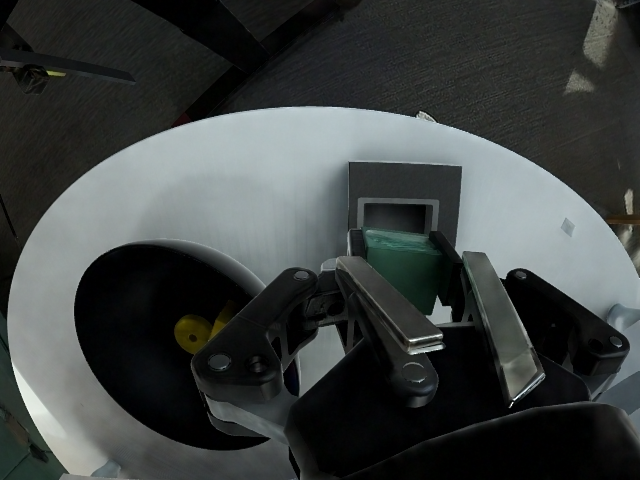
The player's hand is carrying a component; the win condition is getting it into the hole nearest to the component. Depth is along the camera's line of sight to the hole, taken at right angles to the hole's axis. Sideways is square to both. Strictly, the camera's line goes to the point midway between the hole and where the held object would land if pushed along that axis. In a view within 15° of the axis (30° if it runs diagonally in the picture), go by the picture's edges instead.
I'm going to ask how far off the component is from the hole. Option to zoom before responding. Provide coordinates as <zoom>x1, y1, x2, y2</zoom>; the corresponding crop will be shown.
<zoom>310, 140, 480, 310</zoom>
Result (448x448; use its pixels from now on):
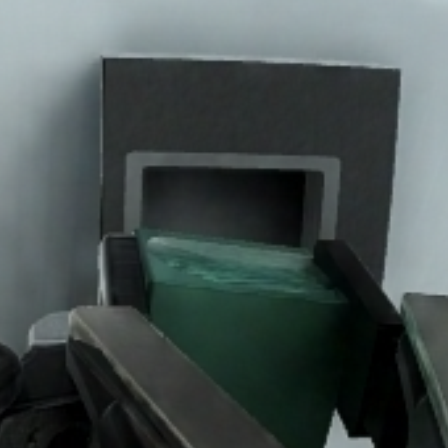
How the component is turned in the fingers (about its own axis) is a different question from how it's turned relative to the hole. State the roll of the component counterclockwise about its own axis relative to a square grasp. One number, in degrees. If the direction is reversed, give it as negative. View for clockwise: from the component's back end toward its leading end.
-6.0
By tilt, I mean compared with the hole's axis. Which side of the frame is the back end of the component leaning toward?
Right
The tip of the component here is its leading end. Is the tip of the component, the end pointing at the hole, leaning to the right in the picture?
No
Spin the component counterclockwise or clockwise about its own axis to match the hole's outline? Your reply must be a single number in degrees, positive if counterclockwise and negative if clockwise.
6.6
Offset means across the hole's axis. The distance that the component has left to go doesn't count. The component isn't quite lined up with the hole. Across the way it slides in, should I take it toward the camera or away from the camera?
toward
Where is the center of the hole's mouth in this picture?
(231, 245)
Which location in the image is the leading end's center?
(209, 308)
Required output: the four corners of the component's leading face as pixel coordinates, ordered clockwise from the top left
(133, 226), (308, 248), (279, 384), (111, 367)
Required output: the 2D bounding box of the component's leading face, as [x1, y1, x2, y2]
[111, 226, 308, 384]
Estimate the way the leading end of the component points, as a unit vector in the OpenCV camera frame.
[0.04, -0.28, 0.96]
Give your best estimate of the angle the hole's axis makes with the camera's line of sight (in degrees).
17.8°
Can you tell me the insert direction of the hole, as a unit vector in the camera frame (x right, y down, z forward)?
[0.08, -0.29, 0.96]
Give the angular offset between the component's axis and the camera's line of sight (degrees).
21.5°
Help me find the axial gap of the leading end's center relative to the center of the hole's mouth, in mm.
24.0 mm
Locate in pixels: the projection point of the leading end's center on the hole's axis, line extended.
(248, 276)
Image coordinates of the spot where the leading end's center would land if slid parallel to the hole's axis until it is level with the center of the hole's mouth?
(197, 274)
